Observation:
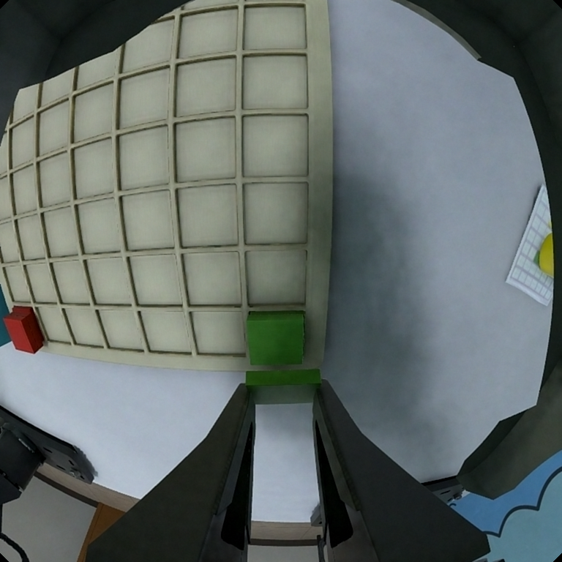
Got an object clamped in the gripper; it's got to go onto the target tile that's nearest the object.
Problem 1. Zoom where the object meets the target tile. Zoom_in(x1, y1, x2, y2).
zoom_in(190, 300, 350, 460)
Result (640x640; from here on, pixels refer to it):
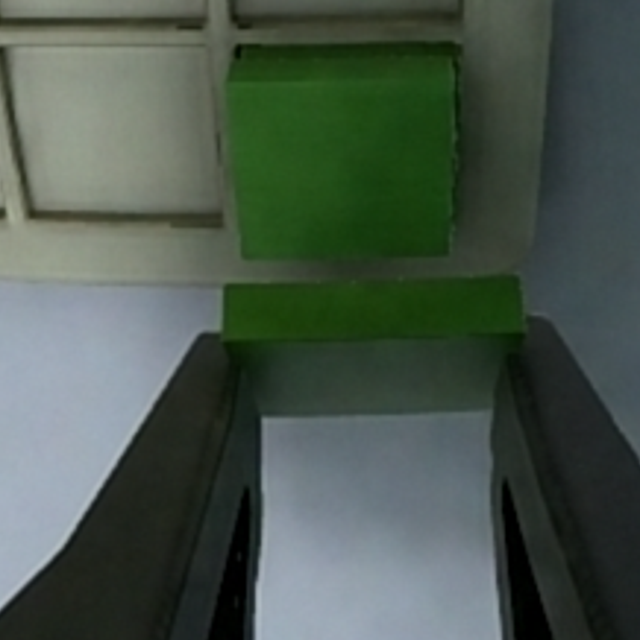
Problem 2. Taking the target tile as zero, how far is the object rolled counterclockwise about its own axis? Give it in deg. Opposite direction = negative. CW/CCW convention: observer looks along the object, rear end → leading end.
0
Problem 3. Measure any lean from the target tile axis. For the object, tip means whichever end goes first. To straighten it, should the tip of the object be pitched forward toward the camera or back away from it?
The tip should be pitched back away from the camera.
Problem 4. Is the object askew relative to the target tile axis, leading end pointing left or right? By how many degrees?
Left, 1°
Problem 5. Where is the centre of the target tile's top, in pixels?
[342, 175]
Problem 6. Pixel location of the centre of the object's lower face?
[372, 328]
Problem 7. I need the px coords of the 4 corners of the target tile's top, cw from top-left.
[222, 81], [456, 76], [451, 258], [240, 262]
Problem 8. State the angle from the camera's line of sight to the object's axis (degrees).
71°
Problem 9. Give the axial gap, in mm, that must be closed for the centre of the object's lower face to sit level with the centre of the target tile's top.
26 mm
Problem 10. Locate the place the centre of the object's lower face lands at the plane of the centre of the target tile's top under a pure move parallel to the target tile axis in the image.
[367, 175]
